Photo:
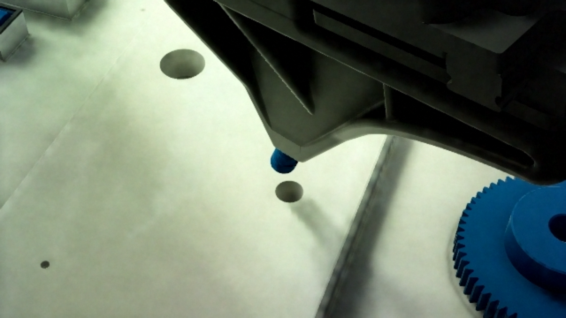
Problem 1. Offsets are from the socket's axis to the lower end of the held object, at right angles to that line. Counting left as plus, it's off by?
2.3 mm
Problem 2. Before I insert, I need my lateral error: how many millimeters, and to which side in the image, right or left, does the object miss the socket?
2.3 mm, left
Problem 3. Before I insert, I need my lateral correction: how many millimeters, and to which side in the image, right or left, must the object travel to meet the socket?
2.3 mm, right
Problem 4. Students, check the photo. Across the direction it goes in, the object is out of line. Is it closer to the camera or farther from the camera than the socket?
Farther
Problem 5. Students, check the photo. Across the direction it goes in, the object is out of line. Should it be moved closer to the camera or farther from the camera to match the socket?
Closer
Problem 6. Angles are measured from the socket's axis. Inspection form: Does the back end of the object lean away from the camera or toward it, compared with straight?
The back end leans 16° toward the camera.
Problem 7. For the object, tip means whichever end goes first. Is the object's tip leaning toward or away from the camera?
It's leaning away from the camera.
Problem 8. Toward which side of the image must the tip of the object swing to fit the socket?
Right
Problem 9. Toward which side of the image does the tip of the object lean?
Left
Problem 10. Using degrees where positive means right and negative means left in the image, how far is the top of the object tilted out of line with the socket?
13°
